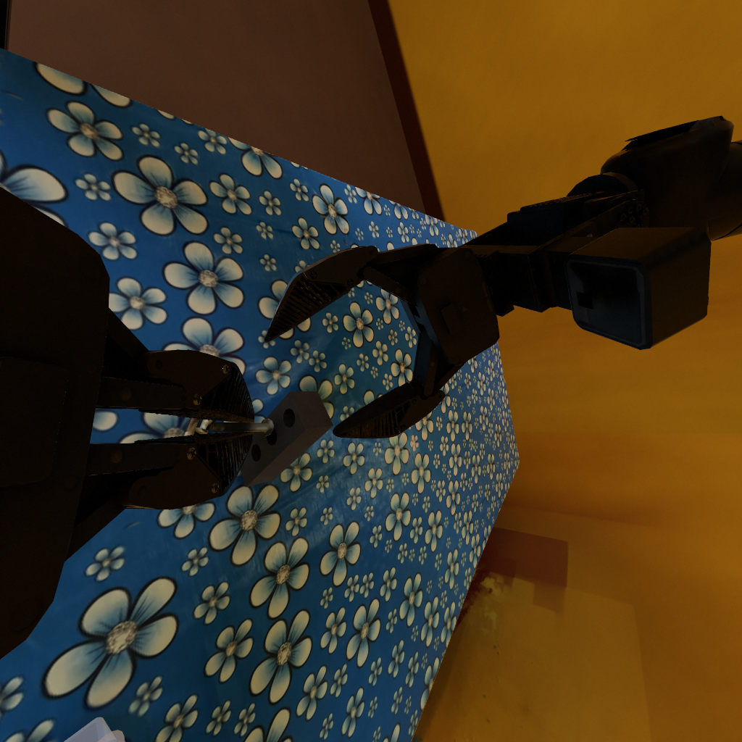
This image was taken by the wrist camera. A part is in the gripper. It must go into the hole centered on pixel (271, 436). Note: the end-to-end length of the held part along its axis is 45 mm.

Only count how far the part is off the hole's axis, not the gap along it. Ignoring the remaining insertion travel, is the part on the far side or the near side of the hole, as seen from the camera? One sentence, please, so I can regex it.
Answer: It is on the near side.
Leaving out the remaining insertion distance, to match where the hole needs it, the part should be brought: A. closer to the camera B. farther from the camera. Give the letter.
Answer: B
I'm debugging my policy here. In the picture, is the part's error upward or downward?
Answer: Upward
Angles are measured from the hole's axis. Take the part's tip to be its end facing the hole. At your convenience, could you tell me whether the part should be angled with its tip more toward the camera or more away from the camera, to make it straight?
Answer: Toward
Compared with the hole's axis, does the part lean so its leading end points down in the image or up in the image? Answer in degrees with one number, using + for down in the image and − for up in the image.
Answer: +4.3
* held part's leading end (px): [269, 427]
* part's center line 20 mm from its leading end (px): [246, 427]
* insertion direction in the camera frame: [0.62, 0.05, 0.78]
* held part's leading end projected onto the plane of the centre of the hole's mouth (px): [277, 426]
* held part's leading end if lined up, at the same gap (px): [263, 437]
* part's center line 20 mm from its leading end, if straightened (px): [241, 430]
